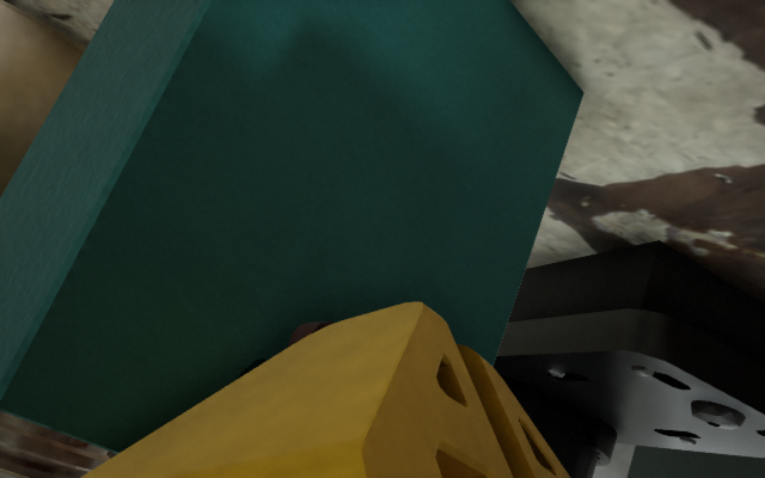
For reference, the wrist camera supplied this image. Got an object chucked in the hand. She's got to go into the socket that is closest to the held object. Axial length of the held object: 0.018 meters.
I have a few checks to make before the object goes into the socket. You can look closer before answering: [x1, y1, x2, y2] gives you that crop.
[210, 148, 540, 478]
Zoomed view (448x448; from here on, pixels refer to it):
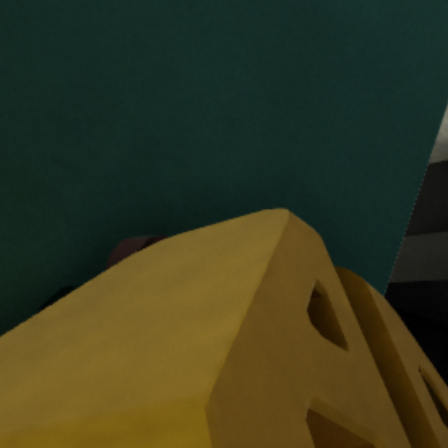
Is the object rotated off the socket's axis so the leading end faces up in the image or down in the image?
down
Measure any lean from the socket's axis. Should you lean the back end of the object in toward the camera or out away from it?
toward
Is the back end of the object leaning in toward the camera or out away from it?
away
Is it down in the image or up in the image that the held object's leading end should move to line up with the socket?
down
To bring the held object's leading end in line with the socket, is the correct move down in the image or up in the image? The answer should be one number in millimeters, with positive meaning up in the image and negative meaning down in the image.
-5.9
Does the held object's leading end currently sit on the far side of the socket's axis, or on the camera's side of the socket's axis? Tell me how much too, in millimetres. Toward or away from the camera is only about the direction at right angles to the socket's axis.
far side, 0.4 mm
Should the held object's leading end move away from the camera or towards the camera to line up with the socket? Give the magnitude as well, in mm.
towards, 0.4 mm
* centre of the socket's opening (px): (74, 339)
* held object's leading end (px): (135, 284)
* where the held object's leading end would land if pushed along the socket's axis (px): (94, 276)
